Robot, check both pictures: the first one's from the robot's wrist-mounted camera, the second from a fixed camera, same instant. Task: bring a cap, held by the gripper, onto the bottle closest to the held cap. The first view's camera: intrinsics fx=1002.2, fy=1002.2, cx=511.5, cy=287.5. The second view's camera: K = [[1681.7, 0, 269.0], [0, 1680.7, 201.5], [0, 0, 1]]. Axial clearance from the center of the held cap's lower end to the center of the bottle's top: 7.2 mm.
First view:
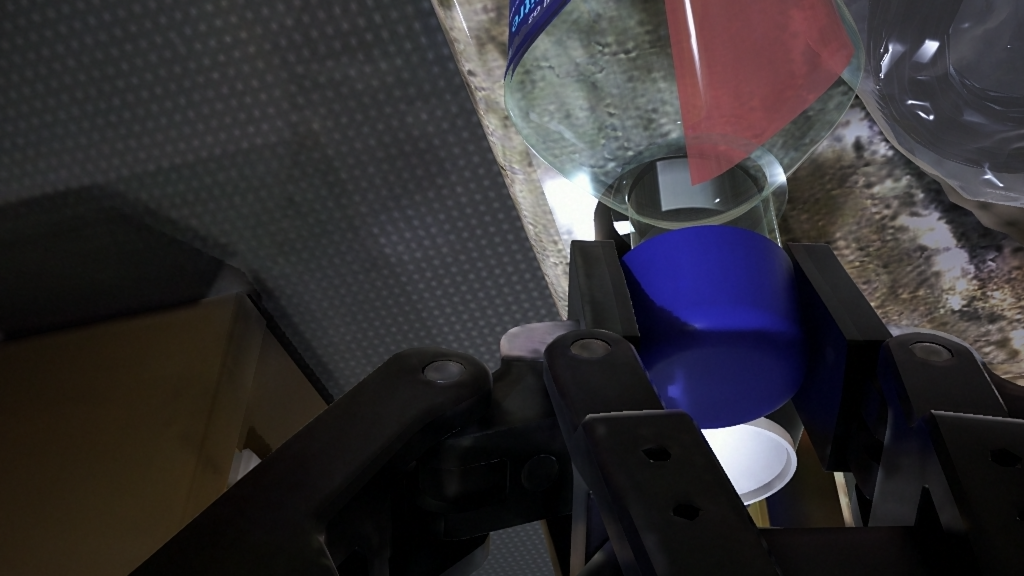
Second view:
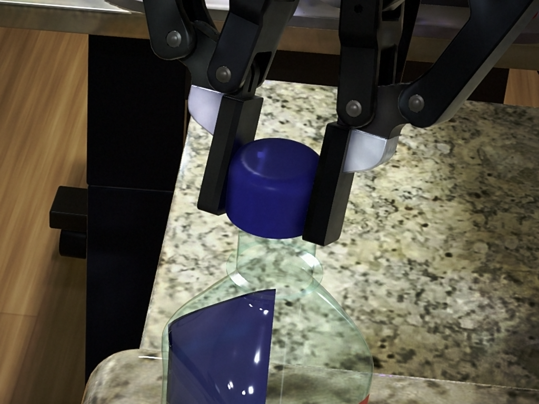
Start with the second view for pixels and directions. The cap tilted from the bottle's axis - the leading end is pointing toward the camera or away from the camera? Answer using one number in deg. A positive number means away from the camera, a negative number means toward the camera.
+1

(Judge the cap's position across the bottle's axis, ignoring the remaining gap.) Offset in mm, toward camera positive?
-1.9 mm

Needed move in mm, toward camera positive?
1.9 mm

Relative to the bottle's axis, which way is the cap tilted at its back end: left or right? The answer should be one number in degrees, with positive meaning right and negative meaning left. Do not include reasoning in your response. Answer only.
0

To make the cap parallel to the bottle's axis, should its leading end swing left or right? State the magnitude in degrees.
0°

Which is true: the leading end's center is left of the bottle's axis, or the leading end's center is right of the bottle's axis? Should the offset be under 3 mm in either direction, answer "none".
none

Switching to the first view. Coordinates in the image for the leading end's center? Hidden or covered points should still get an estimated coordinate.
(698, 287)

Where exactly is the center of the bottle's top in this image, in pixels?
(707, 260)

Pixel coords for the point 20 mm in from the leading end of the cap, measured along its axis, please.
(713, 387)

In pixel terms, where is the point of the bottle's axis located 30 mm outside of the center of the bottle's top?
(729, 405)

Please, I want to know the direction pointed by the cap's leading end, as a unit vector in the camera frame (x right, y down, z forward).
[0.00, -0.77, 0.64]

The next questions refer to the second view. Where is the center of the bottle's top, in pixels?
(278, 233)

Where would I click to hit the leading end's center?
(273, 211)

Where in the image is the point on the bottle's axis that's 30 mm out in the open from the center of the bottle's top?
(285, 154)

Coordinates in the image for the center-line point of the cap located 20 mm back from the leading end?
(278, 159)

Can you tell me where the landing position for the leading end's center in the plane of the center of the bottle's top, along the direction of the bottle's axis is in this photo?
(272, 229)

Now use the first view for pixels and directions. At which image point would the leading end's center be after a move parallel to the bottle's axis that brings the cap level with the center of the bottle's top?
(693, 255)
